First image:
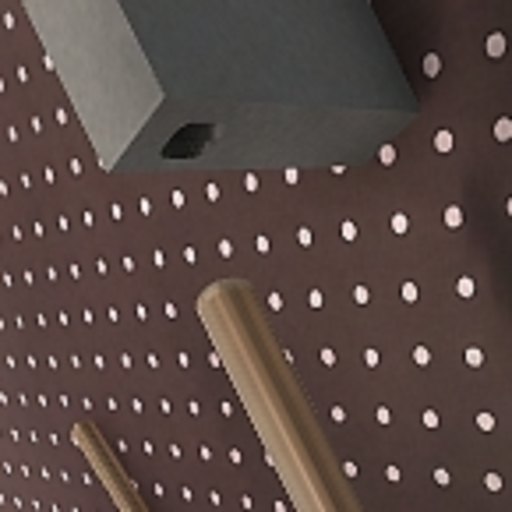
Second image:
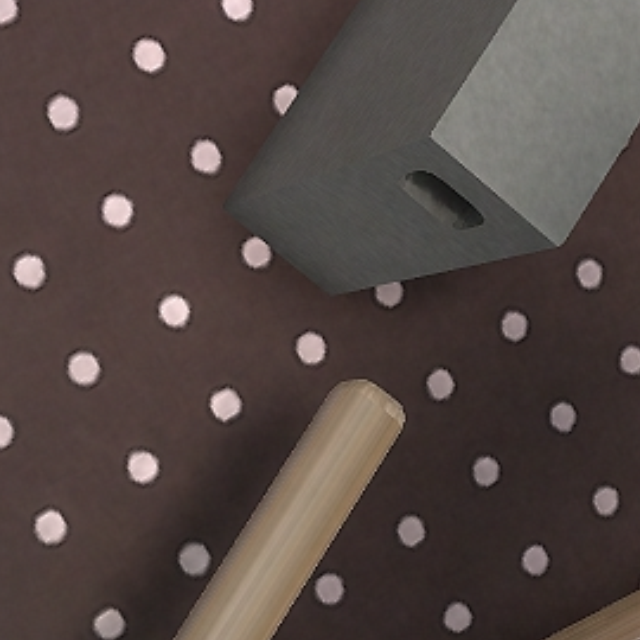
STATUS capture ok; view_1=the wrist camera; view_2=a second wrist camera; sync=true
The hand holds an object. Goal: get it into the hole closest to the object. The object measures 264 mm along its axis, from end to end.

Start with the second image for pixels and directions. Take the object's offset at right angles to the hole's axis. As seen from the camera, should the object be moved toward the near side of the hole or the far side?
far

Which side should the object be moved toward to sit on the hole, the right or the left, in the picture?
left
